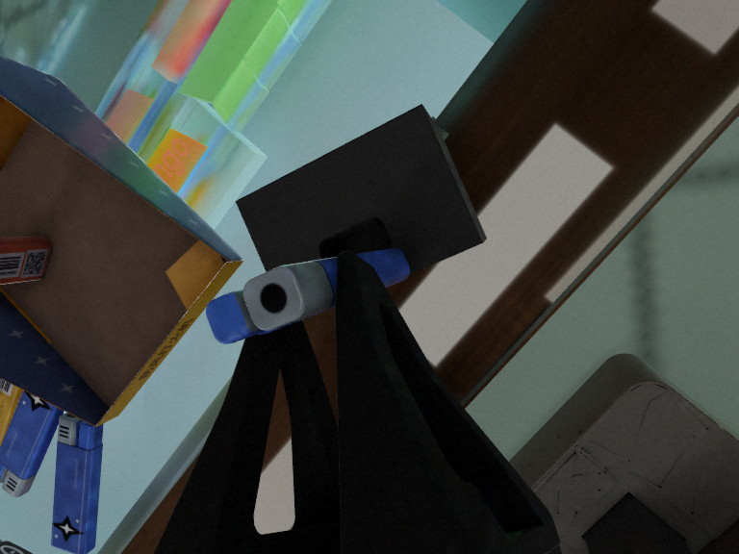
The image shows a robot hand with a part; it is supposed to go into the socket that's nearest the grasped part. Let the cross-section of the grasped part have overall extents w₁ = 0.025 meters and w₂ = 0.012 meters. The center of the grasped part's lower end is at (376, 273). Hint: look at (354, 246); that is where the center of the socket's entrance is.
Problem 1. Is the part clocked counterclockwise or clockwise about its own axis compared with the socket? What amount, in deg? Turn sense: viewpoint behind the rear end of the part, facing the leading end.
1 degree clockwise
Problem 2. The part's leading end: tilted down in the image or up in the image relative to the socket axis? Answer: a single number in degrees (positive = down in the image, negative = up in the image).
0
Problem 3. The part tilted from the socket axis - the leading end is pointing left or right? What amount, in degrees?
5 degrees right
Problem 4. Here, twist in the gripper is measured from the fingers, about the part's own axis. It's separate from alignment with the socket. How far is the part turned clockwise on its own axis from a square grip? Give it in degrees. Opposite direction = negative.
+1
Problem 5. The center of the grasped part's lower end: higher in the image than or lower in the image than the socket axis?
lower
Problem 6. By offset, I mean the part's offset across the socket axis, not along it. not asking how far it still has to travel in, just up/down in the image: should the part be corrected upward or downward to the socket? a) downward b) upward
b
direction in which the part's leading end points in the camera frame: [0.33, -0.10, 0.94]
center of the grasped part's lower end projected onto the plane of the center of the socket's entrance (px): (383, 270)
